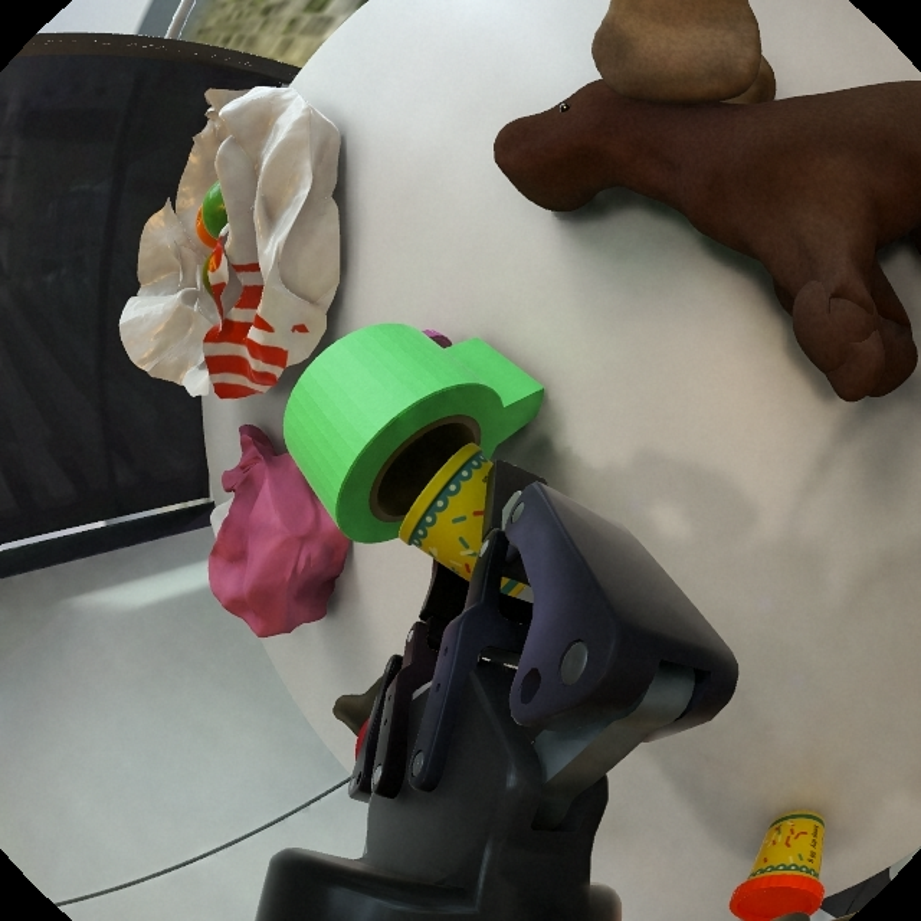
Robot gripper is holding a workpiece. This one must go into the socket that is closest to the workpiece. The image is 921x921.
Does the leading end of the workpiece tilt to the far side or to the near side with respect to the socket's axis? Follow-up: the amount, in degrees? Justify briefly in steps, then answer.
If it were straight, the workpiece would be seen about 65° from end-on
It's seen about 80° from end-on
Its rear end leans 80 - 65 = 15° to the far side, so its leading end points to the near side
=> near side, 15°
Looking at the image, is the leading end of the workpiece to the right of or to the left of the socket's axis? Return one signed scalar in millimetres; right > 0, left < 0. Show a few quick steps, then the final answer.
Leading end at [436, 491], socket at [428, 472]
Gap along the axis ≈ 8.6 mm
Pushed straight in, it lands at [423, 476]
Its miss has a component of 6.3 px left
Scale that way ≈ 2.53 px/mm
Offset = 6.3 / 2.53 = 2.5 mm
=> -2.5
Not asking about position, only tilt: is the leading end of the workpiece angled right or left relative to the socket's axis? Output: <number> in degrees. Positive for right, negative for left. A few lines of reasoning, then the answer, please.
Leading end at [436, 491]
20 mm back along its center line: [477, 523]
If it were straight, that would be at [470, 527]
The difference has a component of 8.7 px right
At about 2.68 px/mm, that's 8.7 / 2.68 = 3.2 mm
Its rear end leans asin(3.2 / 20) = 9° that way, so its leading end points left
=> -9
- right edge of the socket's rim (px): [473, 431]
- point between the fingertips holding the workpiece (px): [488, 517]
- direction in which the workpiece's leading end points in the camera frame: [-0.79, -0.60, 0.17]
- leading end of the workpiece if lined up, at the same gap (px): [441, 486]
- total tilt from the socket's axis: 18°
